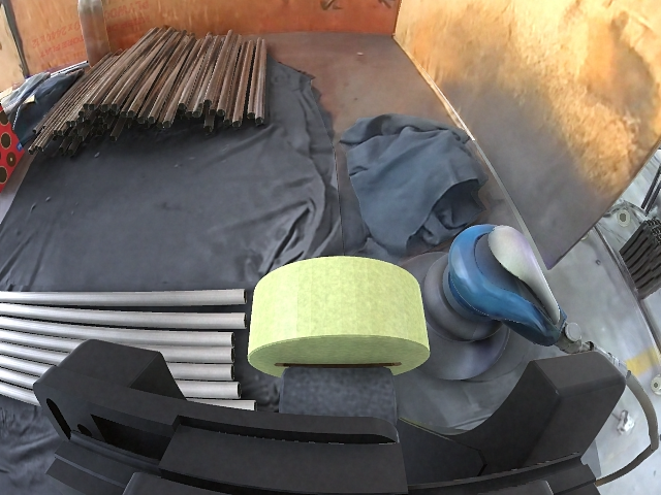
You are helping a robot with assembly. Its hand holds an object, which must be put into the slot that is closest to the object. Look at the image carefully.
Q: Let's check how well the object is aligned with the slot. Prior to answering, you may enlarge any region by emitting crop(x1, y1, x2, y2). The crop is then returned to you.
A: crop(220, 255, 460, 495)
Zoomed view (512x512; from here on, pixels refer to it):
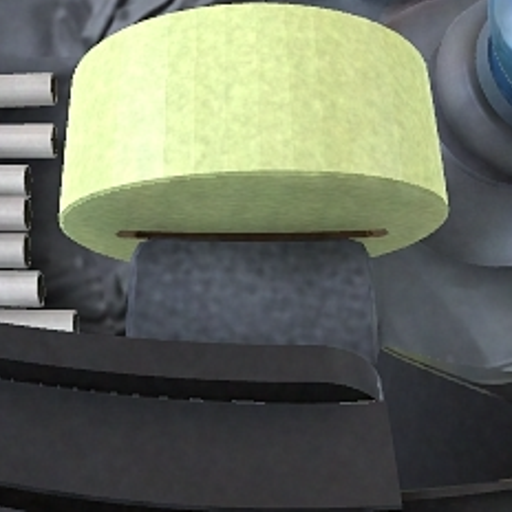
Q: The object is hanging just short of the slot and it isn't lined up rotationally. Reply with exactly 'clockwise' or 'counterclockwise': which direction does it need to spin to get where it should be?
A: clockwise
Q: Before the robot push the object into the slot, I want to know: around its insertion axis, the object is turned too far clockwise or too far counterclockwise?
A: Too far counterclockwise
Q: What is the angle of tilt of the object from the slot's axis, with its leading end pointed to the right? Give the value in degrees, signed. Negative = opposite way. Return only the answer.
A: 0.8
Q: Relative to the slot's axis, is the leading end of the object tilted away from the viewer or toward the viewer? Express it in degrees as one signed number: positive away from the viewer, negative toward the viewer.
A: 7.0
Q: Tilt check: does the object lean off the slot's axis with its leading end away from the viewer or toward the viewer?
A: Away
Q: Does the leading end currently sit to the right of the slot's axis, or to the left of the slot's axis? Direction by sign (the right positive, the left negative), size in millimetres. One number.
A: -0.7
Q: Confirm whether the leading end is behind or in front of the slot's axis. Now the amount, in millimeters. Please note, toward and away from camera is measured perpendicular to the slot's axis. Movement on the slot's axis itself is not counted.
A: Unclear from this view: somewhere between 6.0 mm in front and 4.0 mm behind. A closer look or another angle would help.
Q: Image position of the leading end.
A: (251, 238)
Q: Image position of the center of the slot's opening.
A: (254, 236)
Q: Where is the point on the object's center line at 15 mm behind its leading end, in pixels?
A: (252, 294)
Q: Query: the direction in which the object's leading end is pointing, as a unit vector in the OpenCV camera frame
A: [0.00, -0.74, 0.67]
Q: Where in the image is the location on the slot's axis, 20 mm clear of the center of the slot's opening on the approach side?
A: (256, 313)
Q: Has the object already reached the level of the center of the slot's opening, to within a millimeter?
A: Yes
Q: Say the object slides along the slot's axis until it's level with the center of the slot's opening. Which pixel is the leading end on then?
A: (251, 236)
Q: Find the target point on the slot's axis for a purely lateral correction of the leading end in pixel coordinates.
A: (254, 238)
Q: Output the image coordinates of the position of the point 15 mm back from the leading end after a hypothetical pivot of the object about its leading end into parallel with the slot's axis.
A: (253, 295)
